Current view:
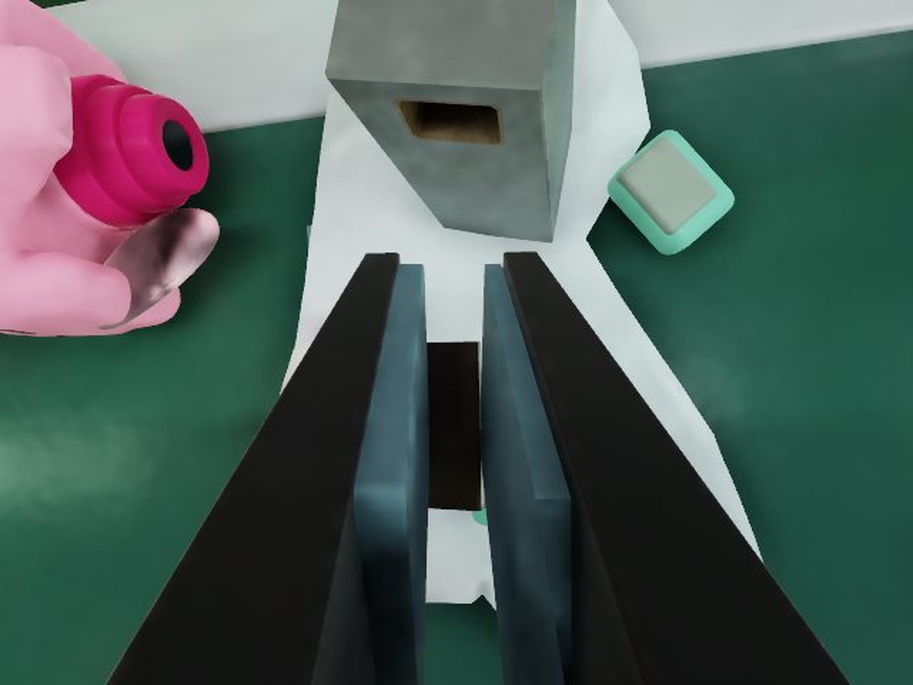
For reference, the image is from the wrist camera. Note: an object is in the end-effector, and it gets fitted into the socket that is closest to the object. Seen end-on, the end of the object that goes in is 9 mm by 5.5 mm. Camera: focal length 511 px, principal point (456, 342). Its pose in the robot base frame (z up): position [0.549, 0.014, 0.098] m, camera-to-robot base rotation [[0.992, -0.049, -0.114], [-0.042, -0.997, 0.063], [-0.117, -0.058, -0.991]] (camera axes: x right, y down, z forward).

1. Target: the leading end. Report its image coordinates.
(450, 342)
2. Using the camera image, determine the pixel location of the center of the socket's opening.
(451, 123)
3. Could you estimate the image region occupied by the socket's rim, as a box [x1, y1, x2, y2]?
[391, 99, 505, 144]
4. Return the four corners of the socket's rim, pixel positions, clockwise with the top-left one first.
(391, 99), (496, 106), (505, 144), (414, 137)
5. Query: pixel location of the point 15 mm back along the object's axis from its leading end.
(451, 447)
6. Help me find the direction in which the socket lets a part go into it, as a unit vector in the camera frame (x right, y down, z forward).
[0.17, -0.98, 0.04]
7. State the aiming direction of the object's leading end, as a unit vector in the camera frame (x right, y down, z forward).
[-0.02, -1.00, 0.01]
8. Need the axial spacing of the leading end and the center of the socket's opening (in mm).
30.7
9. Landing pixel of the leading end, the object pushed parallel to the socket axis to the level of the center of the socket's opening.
(487, 132)
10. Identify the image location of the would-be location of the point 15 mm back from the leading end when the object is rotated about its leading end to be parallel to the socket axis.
(431, 446)
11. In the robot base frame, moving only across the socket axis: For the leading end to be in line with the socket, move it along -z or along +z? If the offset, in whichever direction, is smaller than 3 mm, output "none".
none
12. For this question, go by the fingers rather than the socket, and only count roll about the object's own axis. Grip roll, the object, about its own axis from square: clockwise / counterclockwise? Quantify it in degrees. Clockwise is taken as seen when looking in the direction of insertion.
14° counterclockwise
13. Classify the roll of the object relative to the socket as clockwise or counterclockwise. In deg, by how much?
1° counterclockwise
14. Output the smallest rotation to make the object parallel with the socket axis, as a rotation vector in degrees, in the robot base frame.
[-3, 1, -11]
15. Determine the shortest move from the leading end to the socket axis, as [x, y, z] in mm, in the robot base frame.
[-4.9, 1.1, 1.5]
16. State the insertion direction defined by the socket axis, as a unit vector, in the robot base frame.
[0.22, 0.98, 0.00]
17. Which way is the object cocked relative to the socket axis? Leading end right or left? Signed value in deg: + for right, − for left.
-11
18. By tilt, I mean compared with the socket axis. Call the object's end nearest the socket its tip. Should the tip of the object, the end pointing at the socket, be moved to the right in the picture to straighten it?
Yes
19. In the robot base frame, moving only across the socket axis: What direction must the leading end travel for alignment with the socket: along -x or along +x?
-x
